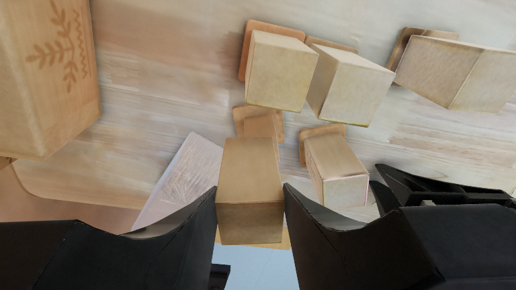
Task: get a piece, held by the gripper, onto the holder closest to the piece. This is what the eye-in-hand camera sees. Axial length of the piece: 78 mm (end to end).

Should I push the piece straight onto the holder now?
No. Turn the piece 8° anticlockwise, as seen from its rear end. Move the piece 12.5 mm to the right and 1.5 mm nearer to the camera. Then guide it straight on.
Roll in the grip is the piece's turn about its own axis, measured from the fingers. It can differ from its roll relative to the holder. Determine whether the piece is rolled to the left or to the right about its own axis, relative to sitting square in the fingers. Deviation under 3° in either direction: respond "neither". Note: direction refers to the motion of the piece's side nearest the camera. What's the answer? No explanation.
neither
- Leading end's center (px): (249, 156)
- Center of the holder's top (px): (262, 152)
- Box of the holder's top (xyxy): [243, 136, 280, 167]
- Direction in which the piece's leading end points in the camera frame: [-0.05, -0.52, 0.85]
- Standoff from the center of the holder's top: 3.2 mm
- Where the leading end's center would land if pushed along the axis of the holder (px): (249, 154)
